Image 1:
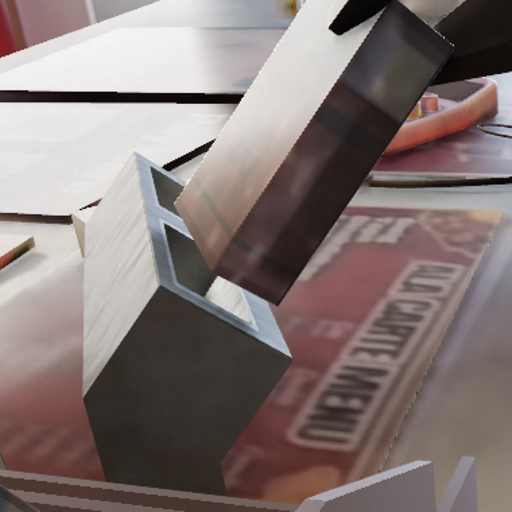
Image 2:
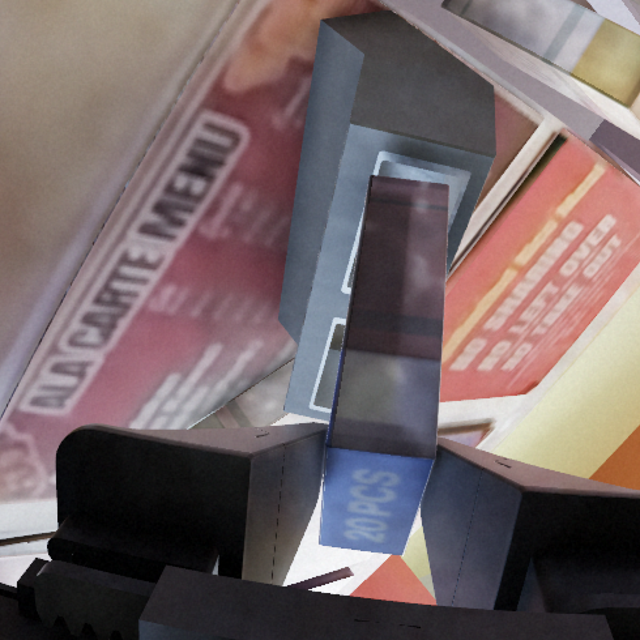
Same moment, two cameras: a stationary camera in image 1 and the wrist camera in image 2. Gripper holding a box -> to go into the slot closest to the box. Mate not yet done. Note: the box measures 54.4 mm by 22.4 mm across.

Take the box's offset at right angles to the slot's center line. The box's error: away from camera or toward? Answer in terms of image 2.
Toward the camera.

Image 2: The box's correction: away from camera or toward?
Away from the camera.

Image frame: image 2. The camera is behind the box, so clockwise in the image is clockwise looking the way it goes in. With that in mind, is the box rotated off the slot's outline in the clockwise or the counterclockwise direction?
It's rotated off in the counterclockwise direction.
